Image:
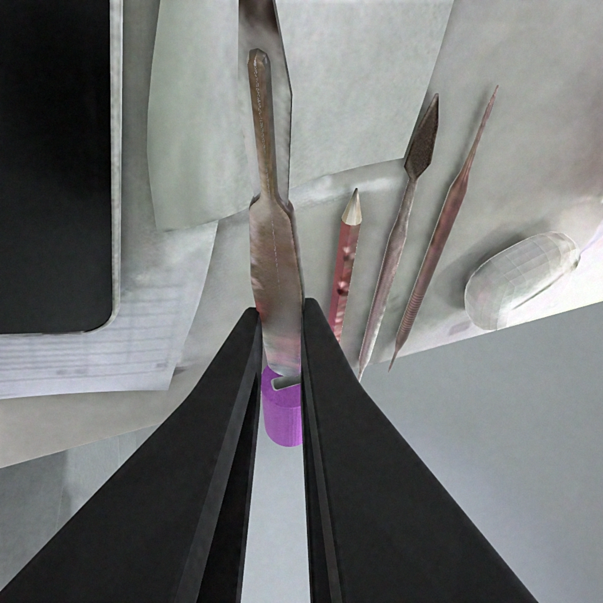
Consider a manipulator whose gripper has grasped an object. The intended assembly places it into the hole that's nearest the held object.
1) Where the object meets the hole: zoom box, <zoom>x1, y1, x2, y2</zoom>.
<zoom>180, 280, 360, 460</zoom>
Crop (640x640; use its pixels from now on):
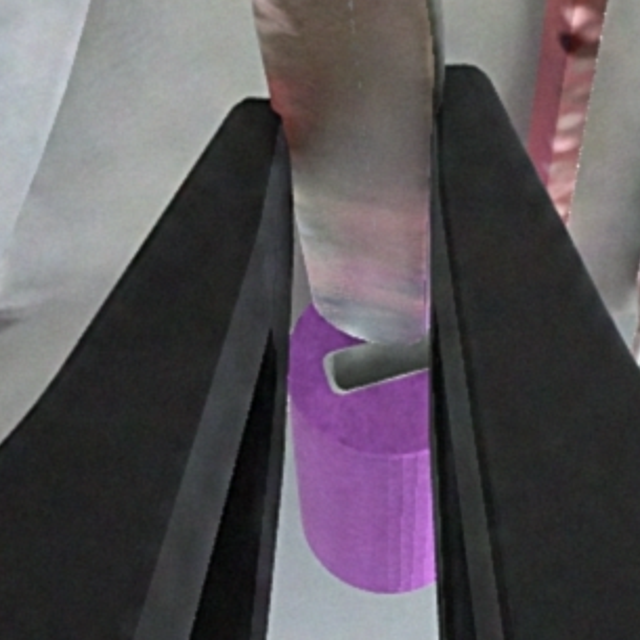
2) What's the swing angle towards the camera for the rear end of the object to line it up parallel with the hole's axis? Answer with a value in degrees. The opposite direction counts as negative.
-18
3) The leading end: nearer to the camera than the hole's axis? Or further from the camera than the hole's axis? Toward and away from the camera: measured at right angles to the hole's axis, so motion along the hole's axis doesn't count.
Nearer
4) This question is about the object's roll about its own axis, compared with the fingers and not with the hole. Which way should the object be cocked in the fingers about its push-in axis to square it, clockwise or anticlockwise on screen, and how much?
anticlockwise, 15°
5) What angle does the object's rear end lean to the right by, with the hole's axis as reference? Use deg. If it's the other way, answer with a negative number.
-1
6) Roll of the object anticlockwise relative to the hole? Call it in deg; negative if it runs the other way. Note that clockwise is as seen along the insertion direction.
-34
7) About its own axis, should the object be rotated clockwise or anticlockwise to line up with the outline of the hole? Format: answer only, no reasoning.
Anticlockwise
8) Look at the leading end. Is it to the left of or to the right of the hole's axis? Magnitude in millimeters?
2.1 mm left
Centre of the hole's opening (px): [391, 357]
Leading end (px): [372, 331]
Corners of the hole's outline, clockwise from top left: [326, 355], [442, 323], [457, 359], [338, 393]
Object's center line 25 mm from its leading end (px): [368, 273]
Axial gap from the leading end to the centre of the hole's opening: 12.9 mm
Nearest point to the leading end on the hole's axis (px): [392, 299]
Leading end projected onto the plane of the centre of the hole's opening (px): [373, 388]
